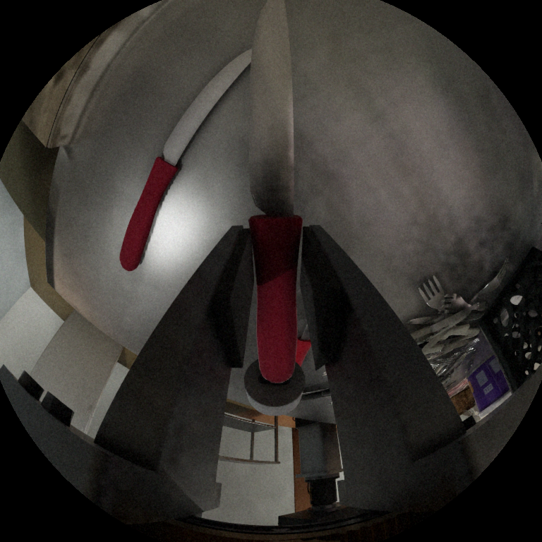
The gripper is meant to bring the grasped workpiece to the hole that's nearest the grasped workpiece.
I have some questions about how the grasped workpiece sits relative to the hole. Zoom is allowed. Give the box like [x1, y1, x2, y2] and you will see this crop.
[200, 300, 330, 430]
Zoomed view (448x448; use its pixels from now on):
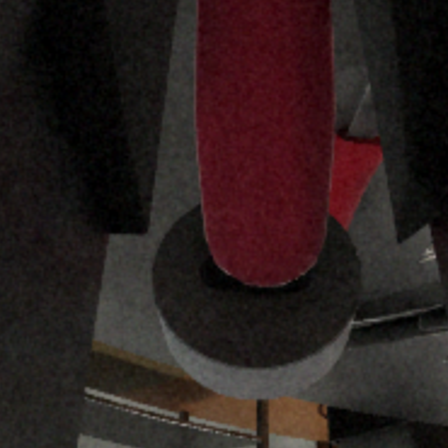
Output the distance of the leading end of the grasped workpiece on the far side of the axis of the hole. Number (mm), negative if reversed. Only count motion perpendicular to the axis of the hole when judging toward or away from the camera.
-2.7
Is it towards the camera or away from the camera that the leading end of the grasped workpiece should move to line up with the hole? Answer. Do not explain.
Away
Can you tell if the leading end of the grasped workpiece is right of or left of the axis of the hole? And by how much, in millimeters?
1.5 mm right
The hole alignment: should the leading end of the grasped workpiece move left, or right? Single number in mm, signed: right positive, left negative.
-1.5
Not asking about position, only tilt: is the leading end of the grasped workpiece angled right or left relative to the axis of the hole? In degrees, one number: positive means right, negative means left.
0
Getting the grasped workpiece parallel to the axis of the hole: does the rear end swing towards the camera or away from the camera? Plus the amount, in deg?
3 degrees towards
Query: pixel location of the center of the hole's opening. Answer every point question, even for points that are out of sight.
(257, 272)
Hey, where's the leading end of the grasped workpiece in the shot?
(265, 275)
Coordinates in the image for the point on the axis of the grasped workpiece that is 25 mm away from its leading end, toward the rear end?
(265, 200)
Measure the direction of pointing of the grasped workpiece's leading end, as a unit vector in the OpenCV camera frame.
[0.02, 0.87, 0.50]
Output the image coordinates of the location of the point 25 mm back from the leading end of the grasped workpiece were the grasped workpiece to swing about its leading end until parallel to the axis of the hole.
(266, 207)
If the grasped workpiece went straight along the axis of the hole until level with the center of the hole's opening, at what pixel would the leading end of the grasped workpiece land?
(265, 285)
